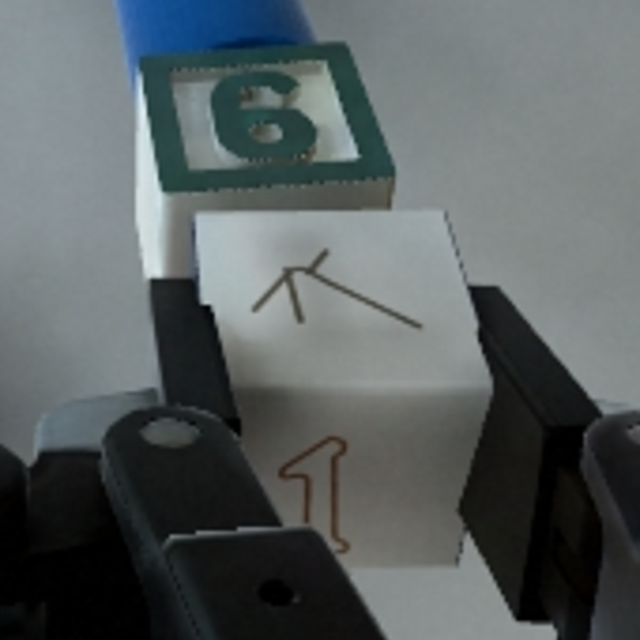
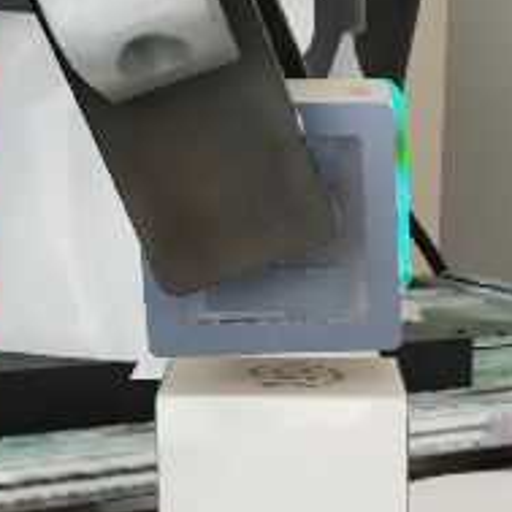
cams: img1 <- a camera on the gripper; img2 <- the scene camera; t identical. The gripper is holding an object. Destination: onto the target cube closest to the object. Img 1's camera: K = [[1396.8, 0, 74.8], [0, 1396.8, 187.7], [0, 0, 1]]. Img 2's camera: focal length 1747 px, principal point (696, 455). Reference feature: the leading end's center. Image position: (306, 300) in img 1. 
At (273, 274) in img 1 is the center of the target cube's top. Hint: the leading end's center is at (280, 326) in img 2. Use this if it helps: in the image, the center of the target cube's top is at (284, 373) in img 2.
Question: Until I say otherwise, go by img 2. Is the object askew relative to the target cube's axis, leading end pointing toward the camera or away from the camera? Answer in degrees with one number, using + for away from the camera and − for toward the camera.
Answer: 4

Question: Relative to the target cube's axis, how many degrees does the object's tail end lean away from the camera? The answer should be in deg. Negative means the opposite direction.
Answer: -4

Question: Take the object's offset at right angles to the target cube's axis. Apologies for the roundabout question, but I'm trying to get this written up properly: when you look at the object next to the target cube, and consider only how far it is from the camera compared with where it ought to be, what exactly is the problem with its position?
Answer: It's too far from the camera

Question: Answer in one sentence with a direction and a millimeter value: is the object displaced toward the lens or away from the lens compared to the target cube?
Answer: It is displaced 3.2 mm away from the lens.

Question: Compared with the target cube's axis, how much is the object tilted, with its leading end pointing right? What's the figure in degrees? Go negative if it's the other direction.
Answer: 3

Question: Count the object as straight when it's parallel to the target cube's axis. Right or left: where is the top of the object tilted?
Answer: left

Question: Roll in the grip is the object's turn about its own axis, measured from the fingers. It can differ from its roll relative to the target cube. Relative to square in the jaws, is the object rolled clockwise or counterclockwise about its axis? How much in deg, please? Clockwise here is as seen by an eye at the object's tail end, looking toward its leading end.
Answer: counterclockwise, 2°

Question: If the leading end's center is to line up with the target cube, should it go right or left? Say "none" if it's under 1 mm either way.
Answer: none

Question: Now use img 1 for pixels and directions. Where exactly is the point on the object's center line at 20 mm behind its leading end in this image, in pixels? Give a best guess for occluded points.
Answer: (330, 416)

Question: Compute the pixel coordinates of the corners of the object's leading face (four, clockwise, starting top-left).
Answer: (190, 208), (444, 204), (411, 383), (183, 386)

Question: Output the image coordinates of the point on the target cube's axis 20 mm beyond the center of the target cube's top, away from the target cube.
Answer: (303, 391)

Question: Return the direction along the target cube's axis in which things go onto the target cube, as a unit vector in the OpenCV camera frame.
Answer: [-0.07, -0.65, 0.76]

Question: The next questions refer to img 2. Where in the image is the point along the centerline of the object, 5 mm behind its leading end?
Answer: (278, 288)

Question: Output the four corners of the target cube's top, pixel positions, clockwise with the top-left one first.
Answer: (170, 351), (397, 356), (410, 398), (152, 394)

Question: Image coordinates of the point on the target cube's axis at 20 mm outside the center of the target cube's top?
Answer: (285, 218)

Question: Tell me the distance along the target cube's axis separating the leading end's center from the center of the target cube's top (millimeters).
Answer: 5.6 mm

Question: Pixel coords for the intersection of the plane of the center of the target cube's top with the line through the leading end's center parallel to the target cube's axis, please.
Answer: (280, 369)

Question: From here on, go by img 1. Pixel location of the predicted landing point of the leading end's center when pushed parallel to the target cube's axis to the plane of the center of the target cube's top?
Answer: (298, 269)
